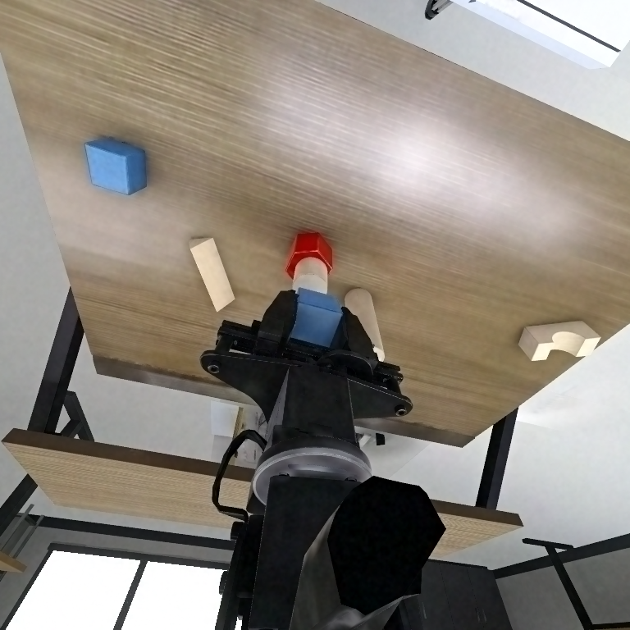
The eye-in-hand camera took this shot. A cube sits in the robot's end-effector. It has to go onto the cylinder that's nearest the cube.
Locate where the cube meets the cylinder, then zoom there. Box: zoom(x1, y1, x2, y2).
zoom(260, 230, 380, 350)
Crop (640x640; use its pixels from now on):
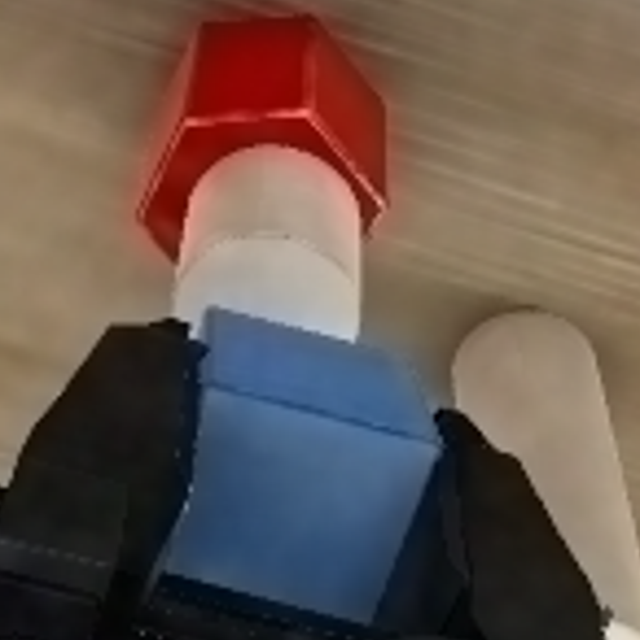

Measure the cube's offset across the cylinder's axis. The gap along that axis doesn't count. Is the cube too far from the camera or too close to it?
Too close to the camera, by 5 mm.

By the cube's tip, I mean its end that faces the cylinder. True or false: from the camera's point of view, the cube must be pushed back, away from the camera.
True

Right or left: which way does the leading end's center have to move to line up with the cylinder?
Left

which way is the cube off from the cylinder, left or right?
right

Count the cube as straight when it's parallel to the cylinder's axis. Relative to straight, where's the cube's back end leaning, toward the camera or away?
It's leaning toward the camera.

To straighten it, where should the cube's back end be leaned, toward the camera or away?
It should be leaned away from the camera.

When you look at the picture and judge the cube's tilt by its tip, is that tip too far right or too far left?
The tip is too far left.

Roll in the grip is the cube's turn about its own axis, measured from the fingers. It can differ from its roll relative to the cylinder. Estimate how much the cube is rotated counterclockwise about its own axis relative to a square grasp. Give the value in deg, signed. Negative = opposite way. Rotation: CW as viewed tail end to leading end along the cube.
+1
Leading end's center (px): [280, 421]
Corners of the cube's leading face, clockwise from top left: [204, 299], [415, 356], [351, 535], [150, 485]
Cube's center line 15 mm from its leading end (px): [284, 468]
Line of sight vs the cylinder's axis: 33°
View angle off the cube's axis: 23°
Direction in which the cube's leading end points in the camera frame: [-0.04, -0.41, 0.91]
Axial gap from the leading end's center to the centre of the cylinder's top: 33 mm
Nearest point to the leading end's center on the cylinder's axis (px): [251, 448]
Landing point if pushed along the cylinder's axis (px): [291, 290]
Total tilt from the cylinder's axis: 15°
